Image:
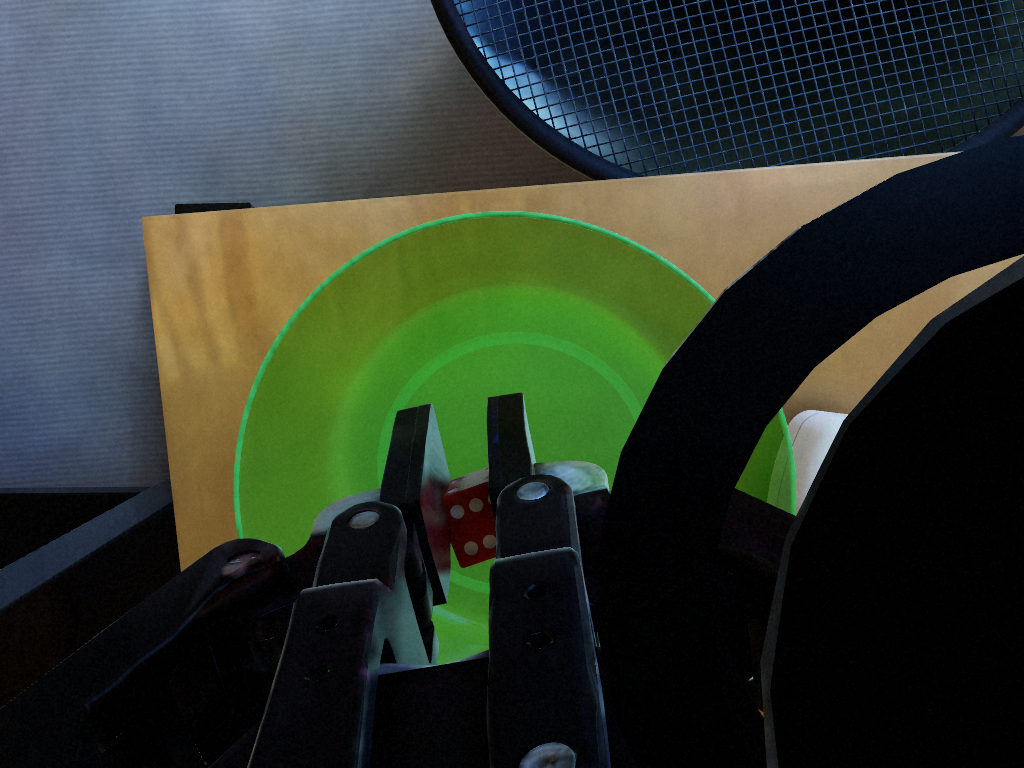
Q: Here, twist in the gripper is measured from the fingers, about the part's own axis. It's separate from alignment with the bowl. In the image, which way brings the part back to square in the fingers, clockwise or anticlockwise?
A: clockwise
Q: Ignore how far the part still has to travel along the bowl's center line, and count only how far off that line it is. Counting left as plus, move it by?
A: -5 mm
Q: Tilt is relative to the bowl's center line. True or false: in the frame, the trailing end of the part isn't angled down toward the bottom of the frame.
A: False
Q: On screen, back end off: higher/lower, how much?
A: Lower, 2°
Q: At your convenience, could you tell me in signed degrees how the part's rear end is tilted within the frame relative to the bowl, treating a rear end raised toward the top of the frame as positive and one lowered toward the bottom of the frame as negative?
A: -2°
